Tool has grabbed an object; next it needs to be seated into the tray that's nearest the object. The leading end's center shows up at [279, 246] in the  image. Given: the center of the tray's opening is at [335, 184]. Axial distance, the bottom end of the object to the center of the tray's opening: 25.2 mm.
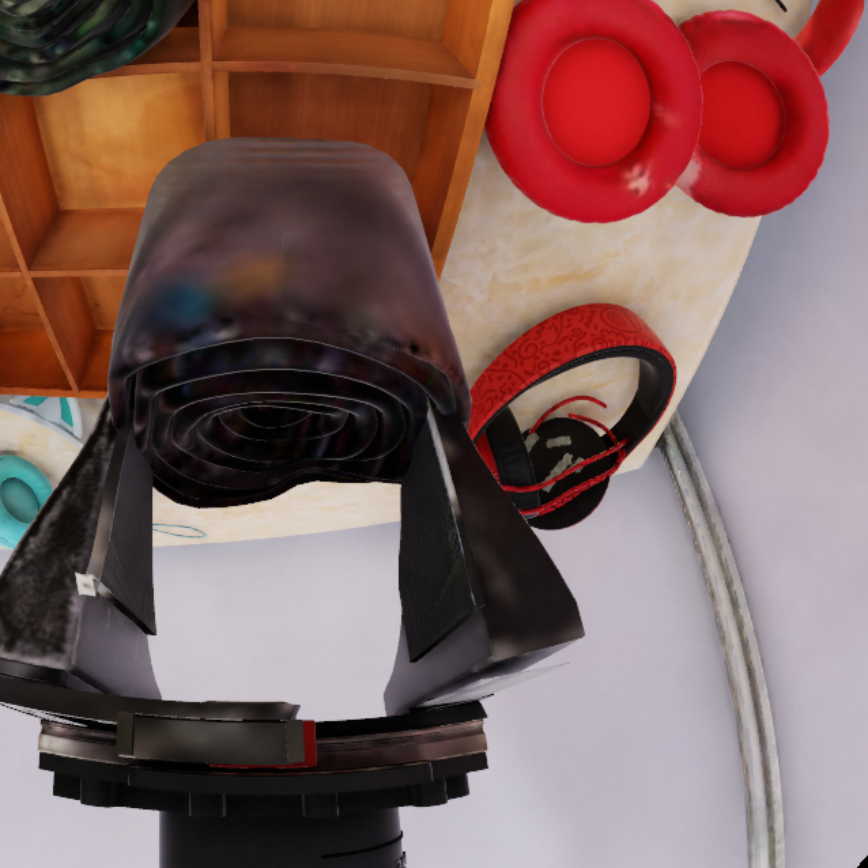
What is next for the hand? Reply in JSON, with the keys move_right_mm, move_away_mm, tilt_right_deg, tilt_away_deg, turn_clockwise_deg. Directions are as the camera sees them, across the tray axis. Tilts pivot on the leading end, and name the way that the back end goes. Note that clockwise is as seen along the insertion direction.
{"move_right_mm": 20.0, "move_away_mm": -6.0, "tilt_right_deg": 0, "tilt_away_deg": -5, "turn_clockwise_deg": 0}
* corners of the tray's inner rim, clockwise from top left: [212, 71], [474, 88], [425, 275], [222, 270]
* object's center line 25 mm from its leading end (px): [280, 307]
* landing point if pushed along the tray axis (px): [279, 202]
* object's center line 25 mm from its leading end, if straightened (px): [279, 301]
